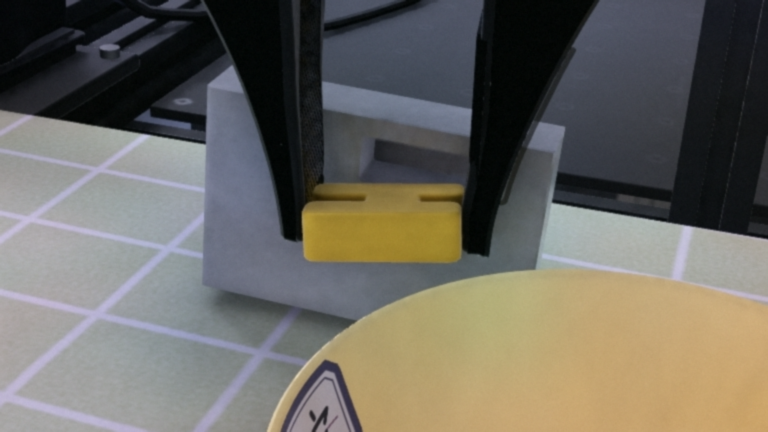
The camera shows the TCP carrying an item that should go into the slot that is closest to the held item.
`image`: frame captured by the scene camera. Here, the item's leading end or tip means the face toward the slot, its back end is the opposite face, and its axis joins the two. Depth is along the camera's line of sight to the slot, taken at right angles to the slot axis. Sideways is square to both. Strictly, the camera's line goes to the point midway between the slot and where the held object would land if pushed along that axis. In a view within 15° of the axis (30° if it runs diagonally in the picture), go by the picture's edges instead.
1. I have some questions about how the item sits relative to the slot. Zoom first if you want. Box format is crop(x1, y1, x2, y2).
crop(260, 30, 560, 330)
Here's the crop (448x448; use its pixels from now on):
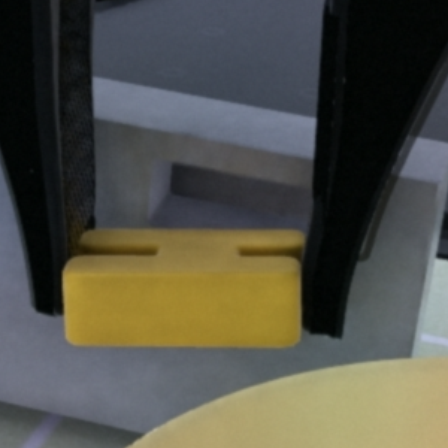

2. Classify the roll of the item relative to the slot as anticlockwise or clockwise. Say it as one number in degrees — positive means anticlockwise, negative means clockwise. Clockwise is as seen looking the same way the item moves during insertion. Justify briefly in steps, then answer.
Across its leading end, its midline runs from (87, 261) to (304, 262)
Matched to the slot, that would run from (87, 246) to (303, 278)
So it's rolled about 8° anticlockwise
Answer: 8

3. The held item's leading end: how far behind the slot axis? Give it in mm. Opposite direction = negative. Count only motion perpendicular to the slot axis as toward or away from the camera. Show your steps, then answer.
Leading end at (195, 262), slot at (254, 212)
Gap along the axis ≈ 16.1 mm
Pushed straight in, it lands at (220, 221)
Its miss has a component of 25.2 px away from the viewer
Scale that way ≈ 5.59 px/mm
Offset = 25.2 / 5.59 = 4.5 mm
Answer: 4.5

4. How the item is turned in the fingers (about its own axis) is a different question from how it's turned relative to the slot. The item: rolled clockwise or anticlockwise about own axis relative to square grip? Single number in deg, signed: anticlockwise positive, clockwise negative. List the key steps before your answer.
Across its leading end, its midline runs from (87, 261) to (304, 262)
Square in the fingers, that would run from (87, 254) to (304, 270)
So it's rolled about 4° anticlockwise
Answer: 4

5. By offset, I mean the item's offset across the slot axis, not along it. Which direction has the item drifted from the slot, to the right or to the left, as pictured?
It has drifted to the left.

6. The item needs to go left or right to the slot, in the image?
Right

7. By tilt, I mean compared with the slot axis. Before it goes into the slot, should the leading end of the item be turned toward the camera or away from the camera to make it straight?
toward

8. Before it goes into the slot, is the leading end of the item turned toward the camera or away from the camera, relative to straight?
away

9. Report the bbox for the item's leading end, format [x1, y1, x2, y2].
[85, 227, 304, 297]

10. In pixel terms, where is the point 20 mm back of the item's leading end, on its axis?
(182, 305)

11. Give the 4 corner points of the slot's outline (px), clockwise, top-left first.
(152, 157), (367, 199), (356, 267), (146, 225)

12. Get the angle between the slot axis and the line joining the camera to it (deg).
26°

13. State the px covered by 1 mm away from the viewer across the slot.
5.6

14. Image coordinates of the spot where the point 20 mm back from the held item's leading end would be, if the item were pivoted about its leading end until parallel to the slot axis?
(159, 319)
